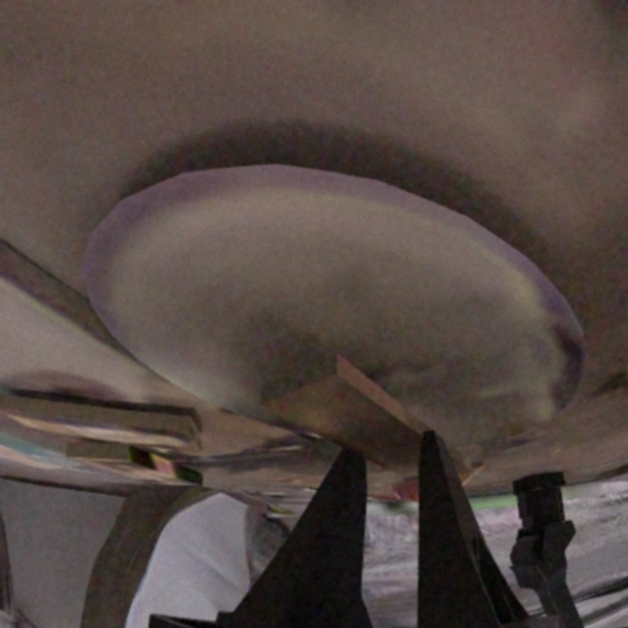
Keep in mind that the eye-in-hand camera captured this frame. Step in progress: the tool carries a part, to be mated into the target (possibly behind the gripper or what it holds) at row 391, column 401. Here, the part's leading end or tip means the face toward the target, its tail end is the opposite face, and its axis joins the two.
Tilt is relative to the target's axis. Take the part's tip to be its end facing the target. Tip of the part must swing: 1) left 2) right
1
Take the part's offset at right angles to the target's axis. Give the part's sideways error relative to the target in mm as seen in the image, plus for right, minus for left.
-5.4 mm
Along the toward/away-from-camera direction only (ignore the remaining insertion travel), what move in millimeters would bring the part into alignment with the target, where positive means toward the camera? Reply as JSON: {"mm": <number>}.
{"mm": -10.3}
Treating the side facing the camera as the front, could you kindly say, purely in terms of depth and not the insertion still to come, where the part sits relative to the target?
In front of it
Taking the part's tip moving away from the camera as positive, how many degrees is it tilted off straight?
3°
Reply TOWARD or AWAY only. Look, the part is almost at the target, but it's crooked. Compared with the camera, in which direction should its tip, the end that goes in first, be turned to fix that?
TOWARD
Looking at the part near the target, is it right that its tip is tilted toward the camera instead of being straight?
No
